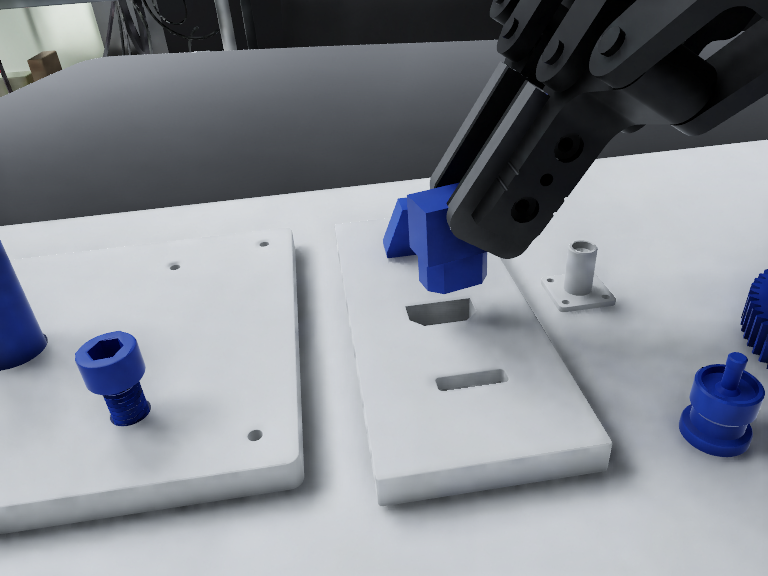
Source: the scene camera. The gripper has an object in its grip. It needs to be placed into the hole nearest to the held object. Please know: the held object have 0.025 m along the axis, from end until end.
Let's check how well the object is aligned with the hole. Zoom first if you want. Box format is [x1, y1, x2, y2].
[370, 190, 570, 390]
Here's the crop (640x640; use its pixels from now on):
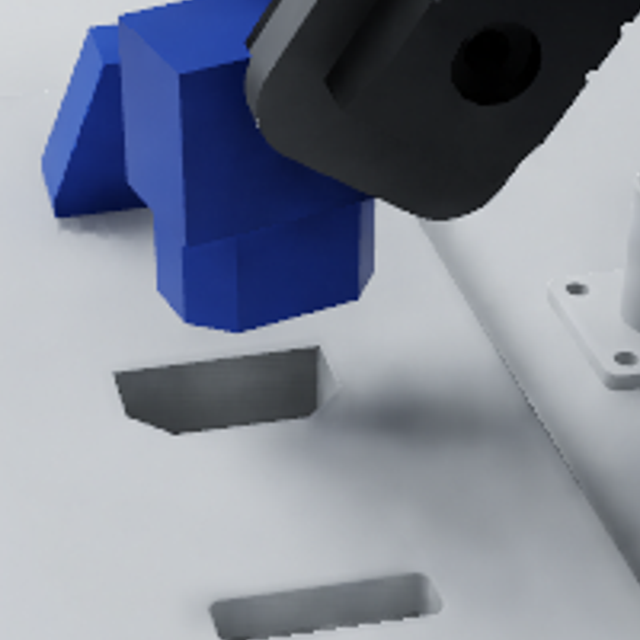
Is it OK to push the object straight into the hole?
No. Shift the object 4 mm left and 1 mm to the near side. Then push it straight in.
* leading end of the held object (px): (274, 290)
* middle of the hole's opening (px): (229, 390)
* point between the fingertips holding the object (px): (364, 34)
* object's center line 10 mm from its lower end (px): (272, 187)
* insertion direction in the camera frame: [0.06, 0.84, 0.54]
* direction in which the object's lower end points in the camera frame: [0.07, 0.84, 0.54]
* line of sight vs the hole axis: 55°
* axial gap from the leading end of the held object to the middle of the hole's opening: 10 mm
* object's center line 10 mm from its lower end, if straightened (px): (274, 187)
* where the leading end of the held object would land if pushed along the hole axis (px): (273, 383)
